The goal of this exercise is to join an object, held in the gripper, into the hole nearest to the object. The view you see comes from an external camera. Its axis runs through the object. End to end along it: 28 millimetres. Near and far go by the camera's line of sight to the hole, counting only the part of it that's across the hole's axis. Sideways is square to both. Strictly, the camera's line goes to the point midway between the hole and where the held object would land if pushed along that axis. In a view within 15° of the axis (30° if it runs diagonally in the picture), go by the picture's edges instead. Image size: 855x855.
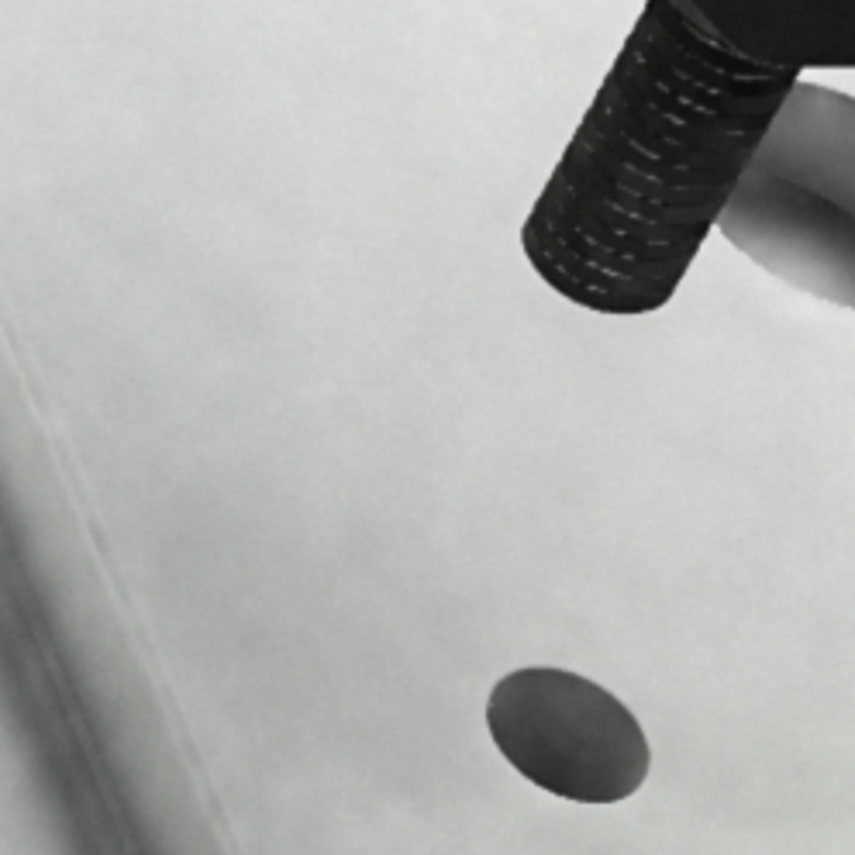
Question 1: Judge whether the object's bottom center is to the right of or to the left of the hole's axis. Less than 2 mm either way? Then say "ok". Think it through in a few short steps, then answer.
Bottom at (597,260), hole at (569,734)
Gap along the axis ≈ 31.3 mm
Pushed straight in, it lands at (357,672)
Its miss has a component of 213.3 px left
Scale that way ≈ 19.57 px/mm
Offset = 213.3 / 19.57 = 10.9 mm
So: left
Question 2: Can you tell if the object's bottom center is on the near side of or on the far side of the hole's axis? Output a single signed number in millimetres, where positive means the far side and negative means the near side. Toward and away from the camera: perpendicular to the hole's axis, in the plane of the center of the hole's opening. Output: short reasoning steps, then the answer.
Bottom at (597,260), hole at (569,734)
Gap along the axis ≈ 31.3 mm
Pushed straight in, it lands at (357,672)
Its miss has a component of 54.8 px to the near side
Scale that way ≈ 12.92 px/mm
Offset = 54.8 / 12.92 = 4.2 mm
So: -4.2
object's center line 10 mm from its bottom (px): (676,121)
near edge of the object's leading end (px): (570,305)
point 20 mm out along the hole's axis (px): (724,476)
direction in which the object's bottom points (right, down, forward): [-0.38, 0.67, 0.64]
